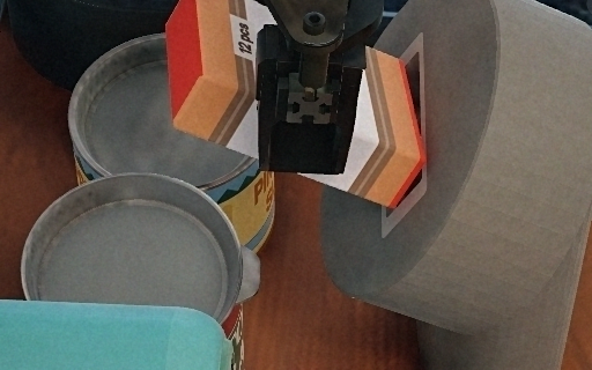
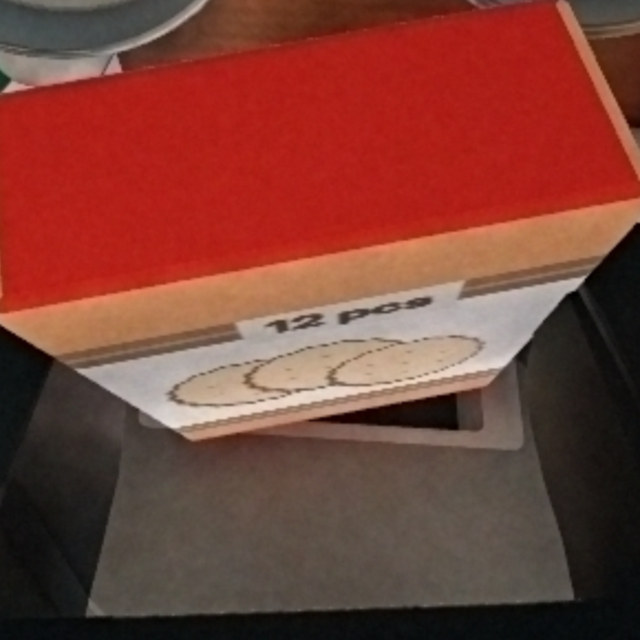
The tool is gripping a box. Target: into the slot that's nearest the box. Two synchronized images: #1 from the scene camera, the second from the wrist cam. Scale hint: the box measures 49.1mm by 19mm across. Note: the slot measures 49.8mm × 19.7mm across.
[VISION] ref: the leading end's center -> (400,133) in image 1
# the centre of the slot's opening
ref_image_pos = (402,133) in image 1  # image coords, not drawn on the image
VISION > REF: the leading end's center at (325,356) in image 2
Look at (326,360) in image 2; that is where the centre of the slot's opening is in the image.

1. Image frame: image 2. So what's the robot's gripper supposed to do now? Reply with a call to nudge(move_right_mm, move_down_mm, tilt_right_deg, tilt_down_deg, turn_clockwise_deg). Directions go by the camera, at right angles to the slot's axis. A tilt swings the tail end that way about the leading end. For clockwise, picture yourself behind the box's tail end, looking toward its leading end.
nudge(0.1, 0.4, 0, 0, 14)

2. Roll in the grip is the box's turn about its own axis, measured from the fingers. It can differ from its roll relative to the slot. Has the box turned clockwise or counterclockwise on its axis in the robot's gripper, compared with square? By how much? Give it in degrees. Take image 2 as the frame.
counterclockwise, 8 deg

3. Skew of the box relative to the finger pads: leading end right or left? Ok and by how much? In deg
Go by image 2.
0 deg
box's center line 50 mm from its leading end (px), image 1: (248,75)
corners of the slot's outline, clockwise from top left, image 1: (419,50), (422,182), (385,218), (384,87)
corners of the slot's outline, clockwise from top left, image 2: (184,294), (480,309), (483,432), (168,412)
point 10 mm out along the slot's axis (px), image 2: (324,345)
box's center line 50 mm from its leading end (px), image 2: (311,244)
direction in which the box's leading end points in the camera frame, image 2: [0.05, 0.39, 0.92]
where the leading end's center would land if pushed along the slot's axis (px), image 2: (325,357)
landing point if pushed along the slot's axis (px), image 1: (401,134)
